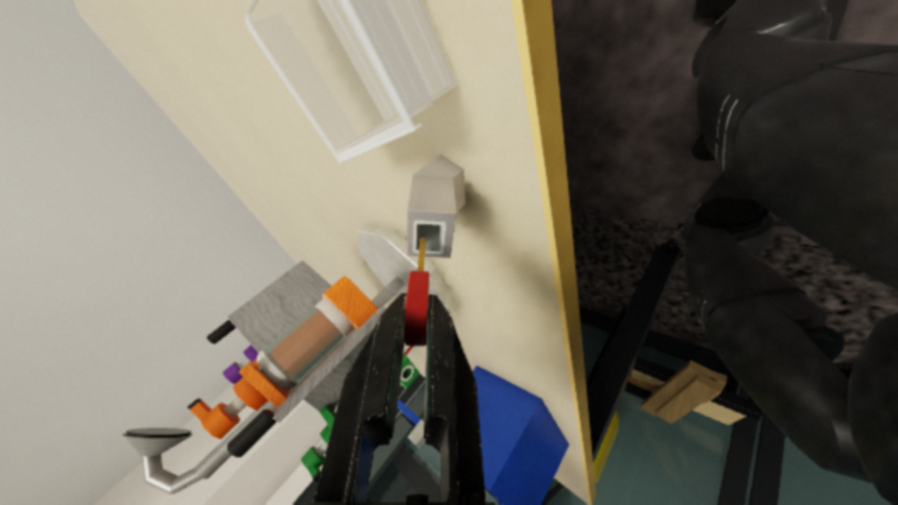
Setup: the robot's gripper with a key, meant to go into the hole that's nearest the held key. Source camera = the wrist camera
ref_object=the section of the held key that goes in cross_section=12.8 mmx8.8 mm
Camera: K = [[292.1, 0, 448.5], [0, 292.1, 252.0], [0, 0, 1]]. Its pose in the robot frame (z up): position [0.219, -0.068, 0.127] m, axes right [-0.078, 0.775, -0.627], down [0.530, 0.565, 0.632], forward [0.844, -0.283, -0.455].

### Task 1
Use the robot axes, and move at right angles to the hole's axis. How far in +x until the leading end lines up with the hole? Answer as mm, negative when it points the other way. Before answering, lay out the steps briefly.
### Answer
Move right ≈ 3.1 mm, along [0.02, 0.78, -0.63]
Move away from the camera ≈ -2.3 mm, along [0.95, 0.19, 0.26]
x: 3.1 × 0.02 + -2.3 × 0.95 = -2.1 mm
=> -2.1

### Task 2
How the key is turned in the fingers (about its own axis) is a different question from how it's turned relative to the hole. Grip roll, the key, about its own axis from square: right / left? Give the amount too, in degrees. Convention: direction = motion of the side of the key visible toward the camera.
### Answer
Left, 2 degrees

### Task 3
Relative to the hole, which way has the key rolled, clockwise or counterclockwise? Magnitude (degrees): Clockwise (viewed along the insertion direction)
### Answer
Counterclockwise, 2 degrees

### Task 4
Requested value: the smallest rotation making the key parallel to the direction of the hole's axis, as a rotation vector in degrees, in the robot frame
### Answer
[-1, -2, 1]

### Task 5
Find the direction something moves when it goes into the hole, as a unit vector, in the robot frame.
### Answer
[0.32, -0.60, -0.73]

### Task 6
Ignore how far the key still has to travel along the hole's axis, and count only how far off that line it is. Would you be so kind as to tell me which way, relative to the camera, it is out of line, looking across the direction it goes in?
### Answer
Away from the camera

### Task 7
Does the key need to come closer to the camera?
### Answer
Yes.

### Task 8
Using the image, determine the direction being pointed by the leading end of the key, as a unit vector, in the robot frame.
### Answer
[0.28, -0.60, -0.75]

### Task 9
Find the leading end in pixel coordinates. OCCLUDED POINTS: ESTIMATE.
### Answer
(423, 242)

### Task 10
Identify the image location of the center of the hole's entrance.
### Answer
(429, 238)

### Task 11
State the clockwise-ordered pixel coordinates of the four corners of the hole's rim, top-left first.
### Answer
(416, 223), (443, 225), (440, 251), (415, 250)

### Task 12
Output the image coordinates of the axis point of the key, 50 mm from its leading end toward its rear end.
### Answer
(417, 316)

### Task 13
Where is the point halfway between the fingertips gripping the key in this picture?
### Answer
(418, 297)

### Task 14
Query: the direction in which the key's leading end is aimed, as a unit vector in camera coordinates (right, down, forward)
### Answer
[-0.01, -0.66, 0.75]

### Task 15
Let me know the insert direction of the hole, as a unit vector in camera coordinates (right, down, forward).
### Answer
[-0.03, -0.63, 0.77]

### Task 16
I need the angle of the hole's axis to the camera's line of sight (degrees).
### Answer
36 degrees

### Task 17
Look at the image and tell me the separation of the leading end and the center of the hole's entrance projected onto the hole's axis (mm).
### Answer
0.9 mm

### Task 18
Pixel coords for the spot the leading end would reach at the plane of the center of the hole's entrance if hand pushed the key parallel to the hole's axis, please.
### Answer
(423, 241)

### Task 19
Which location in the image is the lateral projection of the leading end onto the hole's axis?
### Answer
(428, 239)
